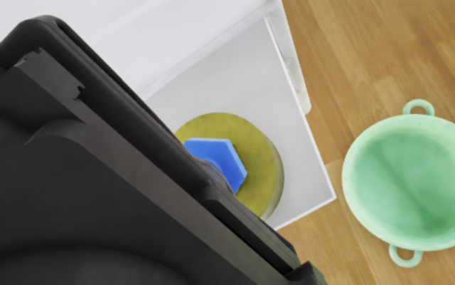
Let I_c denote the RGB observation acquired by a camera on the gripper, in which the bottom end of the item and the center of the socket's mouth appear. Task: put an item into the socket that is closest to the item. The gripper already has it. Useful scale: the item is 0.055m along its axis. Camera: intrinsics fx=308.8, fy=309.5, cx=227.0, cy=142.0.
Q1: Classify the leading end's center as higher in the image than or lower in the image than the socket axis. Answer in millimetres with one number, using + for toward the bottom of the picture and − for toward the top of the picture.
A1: -1
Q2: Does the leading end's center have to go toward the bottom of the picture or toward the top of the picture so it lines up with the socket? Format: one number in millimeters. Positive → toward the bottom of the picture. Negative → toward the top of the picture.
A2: 1
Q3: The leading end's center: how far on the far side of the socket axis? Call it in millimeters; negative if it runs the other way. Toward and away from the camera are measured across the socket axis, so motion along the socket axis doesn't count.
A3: -6
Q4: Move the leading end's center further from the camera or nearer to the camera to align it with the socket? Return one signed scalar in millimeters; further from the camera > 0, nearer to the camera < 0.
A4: 6
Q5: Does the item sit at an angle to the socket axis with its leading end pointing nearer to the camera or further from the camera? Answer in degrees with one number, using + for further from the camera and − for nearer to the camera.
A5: 13
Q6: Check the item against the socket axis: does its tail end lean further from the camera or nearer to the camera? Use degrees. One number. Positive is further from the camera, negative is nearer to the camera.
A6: -13
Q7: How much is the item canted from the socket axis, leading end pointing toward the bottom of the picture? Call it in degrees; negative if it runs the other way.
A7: -14
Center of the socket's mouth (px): (212, 173)
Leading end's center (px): (209, 171)
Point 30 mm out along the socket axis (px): (194, 169)
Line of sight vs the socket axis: 23°
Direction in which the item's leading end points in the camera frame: [0.17, -0.11, 0.98]
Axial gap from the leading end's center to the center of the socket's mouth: 19 mm
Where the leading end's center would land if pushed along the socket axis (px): (220, 173)
